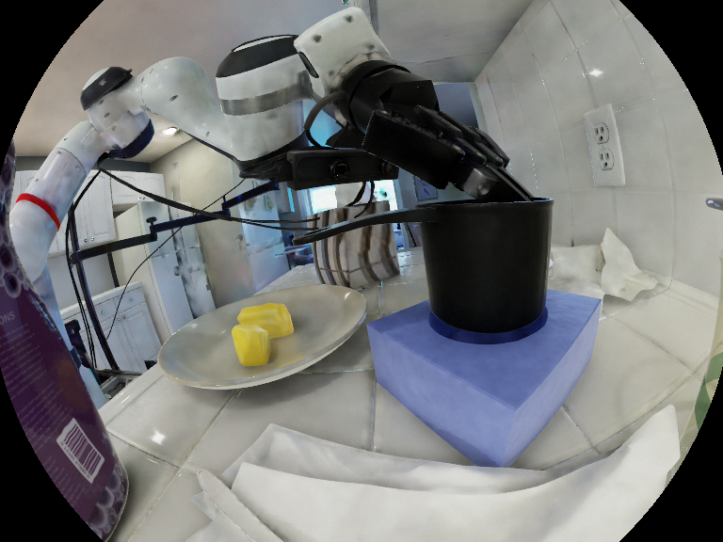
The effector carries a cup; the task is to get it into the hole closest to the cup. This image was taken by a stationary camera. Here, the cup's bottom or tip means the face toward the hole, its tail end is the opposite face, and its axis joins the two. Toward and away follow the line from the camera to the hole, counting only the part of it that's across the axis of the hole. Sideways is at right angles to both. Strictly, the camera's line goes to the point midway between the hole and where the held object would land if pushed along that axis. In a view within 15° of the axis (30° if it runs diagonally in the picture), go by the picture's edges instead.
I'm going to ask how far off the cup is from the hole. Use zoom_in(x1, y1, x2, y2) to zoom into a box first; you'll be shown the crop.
zoom_in(350, 140, 610, 400)
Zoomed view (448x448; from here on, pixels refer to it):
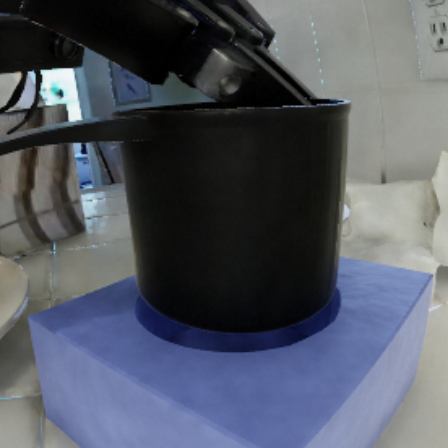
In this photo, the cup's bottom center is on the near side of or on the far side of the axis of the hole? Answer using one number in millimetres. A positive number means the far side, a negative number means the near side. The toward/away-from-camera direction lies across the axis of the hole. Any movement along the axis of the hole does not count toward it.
0
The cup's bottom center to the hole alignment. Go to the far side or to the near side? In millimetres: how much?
0 mm
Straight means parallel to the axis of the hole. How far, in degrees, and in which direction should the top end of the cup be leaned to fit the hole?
2.7° to the left
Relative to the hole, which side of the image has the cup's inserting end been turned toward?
Left
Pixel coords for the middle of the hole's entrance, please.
(238, 297)
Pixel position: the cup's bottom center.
(237, 288)
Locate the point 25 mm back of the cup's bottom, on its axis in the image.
(238, 217)
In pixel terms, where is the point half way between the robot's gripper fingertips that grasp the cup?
(303, 131)
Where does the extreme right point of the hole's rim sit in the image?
(341, 292)
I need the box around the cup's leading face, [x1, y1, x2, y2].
[142, 255, 330, 338]
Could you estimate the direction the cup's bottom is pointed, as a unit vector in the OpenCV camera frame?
[0.14, 0.96, 0.24]
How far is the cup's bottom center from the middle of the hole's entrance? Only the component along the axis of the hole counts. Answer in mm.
3 mm
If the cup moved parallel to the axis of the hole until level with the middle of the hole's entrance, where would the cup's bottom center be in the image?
(237, 296)
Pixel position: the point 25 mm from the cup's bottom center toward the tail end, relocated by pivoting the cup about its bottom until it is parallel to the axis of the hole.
(234, 217)
